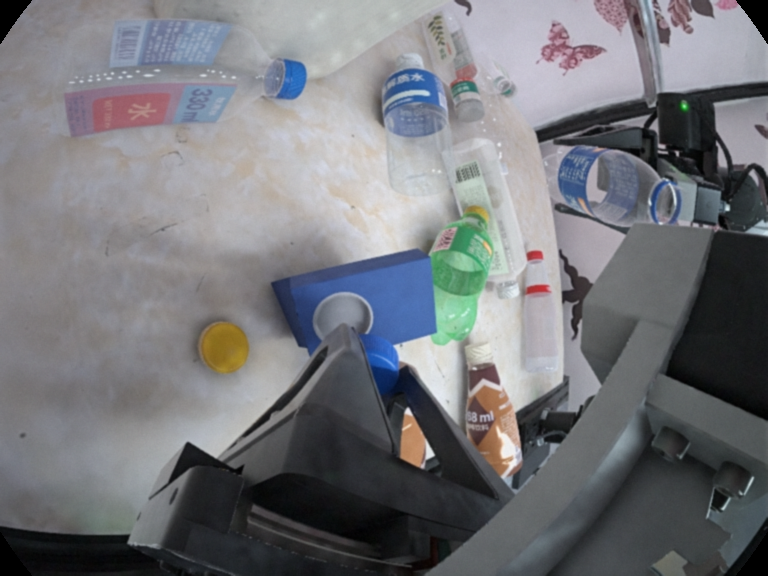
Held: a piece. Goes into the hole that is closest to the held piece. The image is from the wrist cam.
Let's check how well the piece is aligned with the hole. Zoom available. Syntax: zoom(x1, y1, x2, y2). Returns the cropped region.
zoom(280, 260, 440, 420)
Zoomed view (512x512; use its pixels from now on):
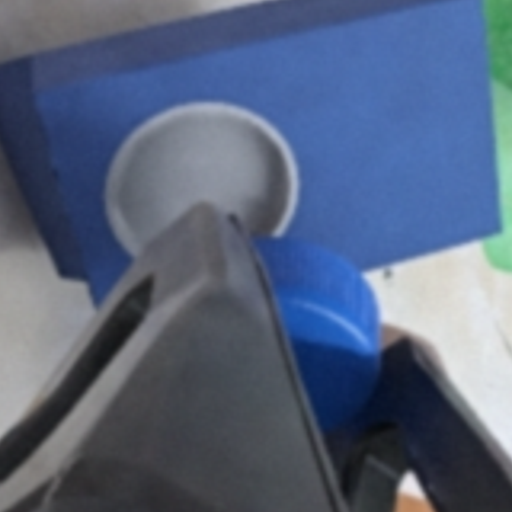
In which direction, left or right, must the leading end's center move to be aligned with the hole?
Left
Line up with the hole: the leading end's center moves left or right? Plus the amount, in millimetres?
Left, 3.7 mm
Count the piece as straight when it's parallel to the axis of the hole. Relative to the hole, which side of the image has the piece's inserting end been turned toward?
Right
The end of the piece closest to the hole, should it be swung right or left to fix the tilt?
It should be swung left.
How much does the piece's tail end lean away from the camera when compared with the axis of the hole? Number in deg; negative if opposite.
+3.1
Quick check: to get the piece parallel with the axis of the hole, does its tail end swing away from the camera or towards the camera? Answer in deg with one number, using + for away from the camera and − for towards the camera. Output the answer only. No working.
-3.1
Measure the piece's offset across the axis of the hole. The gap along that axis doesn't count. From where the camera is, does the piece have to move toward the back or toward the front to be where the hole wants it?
front
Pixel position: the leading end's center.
[274, 320]
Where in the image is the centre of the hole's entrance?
[202, 194]
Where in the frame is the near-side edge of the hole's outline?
[174, 116]
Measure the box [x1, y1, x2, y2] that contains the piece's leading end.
[169, 235, 379, 393]
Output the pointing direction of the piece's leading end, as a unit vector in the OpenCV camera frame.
[0.01, -0.47, 0.88]
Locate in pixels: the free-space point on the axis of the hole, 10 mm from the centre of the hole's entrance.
[212, 221]
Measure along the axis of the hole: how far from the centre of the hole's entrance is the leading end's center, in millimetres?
35.4 mm
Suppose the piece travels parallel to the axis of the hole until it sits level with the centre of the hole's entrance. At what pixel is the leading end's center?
[230, 207]
